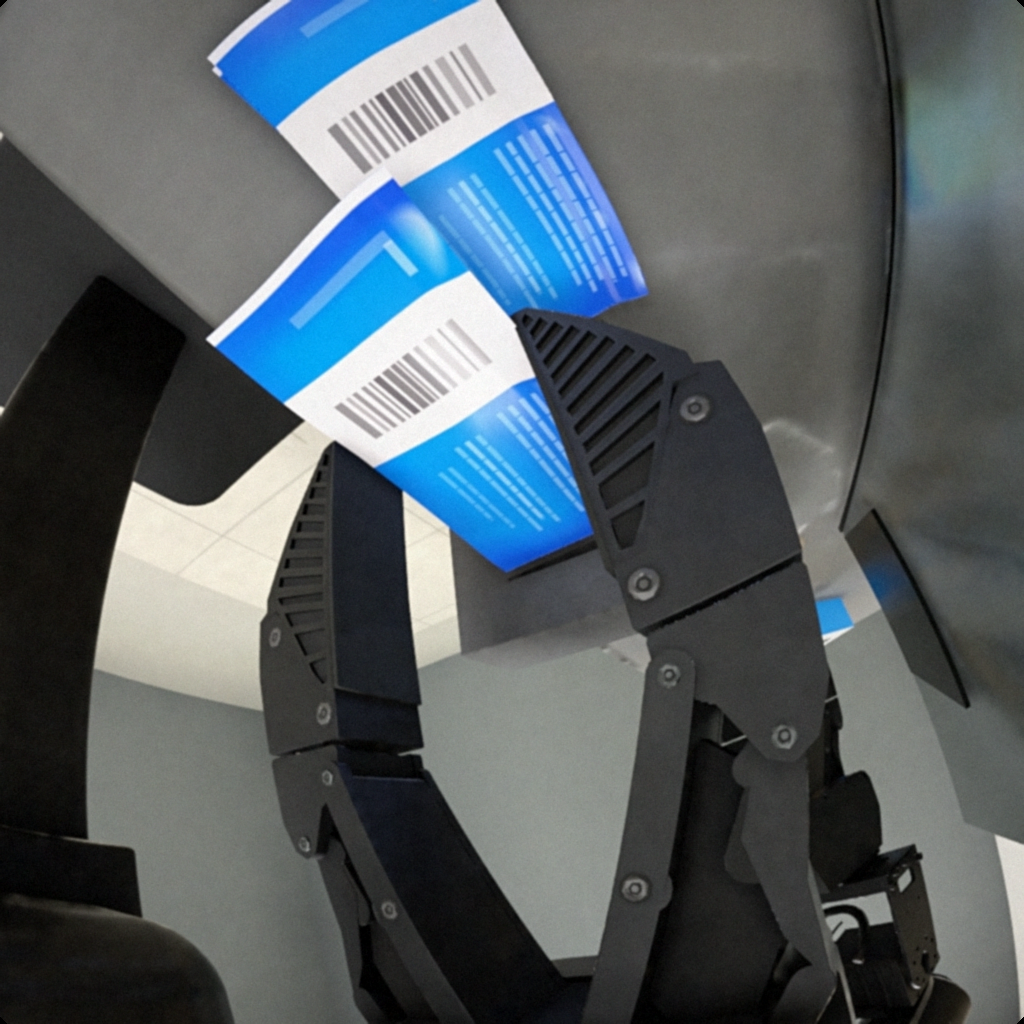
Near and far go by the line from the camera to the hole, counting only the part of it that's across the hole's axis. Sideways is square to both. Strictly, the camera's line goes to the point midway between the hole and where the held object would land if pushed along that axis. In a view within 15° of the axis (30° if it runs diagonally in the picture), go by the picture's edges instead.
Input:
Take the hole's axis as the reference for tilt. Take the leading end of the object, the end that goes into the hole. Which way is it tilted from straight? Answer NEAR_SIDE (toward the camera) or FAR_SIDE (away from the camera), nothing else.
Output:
NEAR_SIDE
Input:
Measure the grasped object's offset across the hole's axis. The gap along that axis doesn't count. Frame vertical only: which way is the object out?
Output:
Toward the top
